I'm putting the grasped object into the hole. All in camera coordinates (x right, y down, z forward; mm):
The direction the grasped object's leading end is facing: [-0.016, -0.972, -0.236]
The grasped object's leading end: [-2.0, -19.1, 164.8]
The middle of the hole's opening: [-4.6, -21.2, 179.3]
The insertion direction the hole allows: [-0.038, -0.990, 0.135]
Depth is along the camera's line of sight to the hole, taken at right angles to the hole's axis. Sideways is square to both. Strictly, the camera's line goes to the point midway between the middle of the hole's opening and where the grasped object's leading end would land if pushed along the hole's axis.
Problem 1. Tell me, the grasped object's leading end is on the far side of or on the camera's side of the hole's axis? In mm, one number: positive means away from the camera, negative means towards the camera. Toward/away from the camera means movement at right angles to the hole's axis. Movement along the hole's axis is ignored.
-14.1

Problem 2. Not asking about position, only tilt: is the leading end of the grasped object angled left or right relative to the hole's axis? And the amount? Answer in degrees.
right, 1°

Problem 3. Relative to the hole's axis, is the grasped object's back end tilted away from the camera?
yes

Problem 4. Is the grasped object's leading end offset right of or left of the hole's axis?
right
